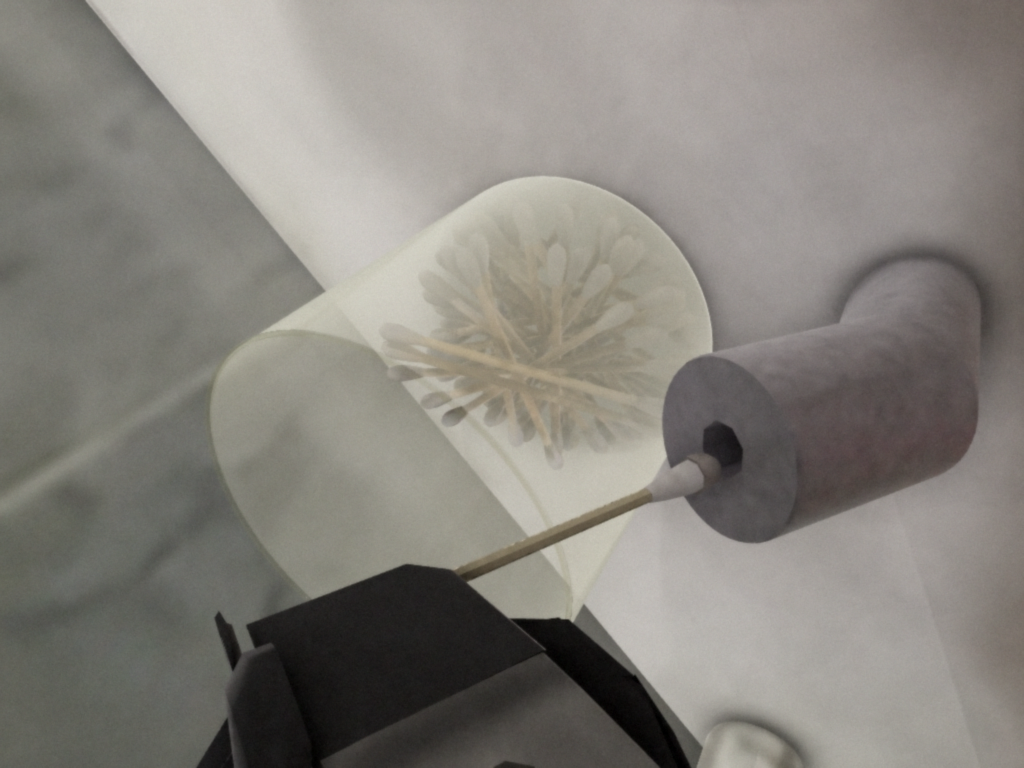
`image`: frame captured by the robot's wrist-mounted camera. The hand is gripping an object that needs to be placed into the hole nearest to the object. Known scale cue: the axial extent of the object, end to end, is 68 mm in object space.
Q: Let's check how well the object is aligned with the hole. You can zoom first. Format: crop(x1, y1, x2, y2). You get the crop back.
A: crop(530, 300, 790, 560)
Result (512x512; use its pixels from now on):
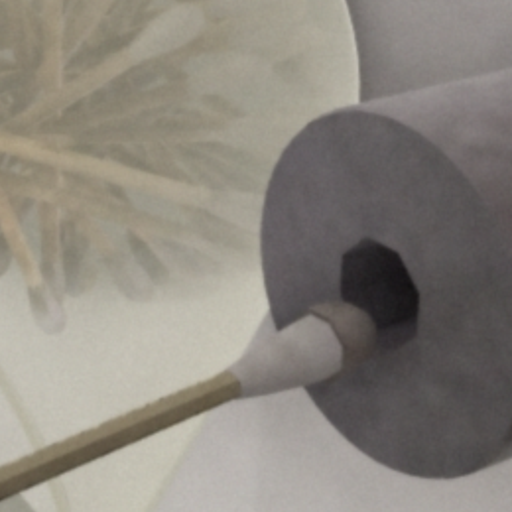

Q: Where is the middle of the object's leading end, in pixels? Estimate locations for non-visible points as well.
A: (366, 326)

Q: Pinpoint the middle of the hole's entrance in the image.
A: (378, 294)

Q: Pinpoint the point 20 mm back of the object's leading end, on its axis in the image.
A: (151, 418)

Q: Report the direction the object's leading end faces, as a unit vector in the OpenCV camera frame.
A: [0.85, -0.26, 0.45]

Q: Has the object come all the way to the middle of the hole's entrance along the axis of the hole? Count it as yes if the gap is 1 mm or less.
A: Yes

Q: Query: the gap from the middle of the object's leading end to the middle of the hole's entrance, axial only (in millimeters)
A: 0.9

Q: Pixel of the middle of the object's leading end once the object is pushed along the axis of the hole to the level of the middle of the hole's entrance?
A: (375, 323)

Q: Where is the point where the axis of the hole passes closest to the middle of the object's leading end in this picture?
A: (369, 297)

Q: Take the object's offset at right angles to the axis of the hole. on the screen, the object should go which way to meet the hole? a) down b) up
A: b

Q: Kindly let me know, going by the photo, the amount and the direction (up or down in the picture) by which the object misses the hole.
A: Down, 1.9 mm

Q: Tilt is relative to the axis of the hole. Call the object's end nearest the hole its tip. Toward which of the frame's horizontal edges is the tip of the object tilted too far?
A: Toward the top edge

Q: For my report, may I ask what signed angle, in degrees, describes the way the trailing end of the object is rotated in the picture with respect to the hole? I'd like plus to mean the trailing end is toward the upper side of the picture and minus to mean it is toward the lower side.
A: -4°

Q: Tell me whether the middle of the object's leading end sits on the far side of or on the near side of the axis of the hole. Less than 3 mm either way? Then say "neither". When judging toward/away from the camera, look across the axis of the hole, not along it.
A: neither

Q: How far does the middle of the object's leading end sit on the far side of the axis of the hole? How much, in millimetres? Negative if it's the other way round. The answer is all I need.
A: +1.5

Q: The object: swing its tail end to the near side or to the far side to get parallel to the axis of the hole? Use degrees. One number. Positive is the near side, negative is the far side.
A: -1

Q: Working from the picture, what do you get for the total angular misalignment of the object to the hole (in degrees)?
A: 5

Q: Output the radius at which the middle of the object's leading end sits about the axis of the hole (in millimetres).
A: 2.4
